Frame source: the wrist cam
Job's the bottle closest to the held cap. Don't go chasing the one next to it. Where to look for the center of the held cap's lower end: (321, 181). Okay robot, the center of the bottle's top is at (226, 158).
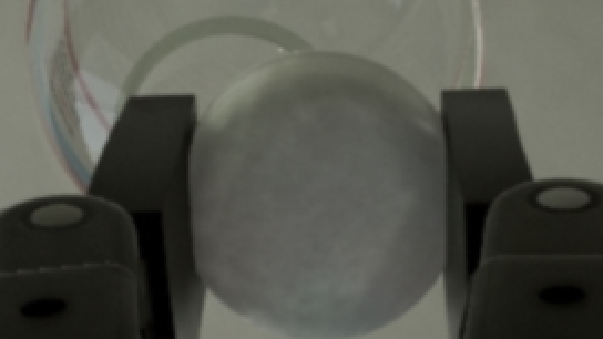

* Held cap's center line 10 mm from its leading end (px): (319, 210)
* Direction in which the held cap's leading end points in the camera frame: [0.00, -0.28, 0.96]
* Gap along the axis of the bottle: 11.8 mm
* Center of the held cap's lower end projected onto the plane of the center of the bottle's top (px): (323, 153)
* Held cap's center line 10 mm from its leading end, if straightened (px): (319, 208)
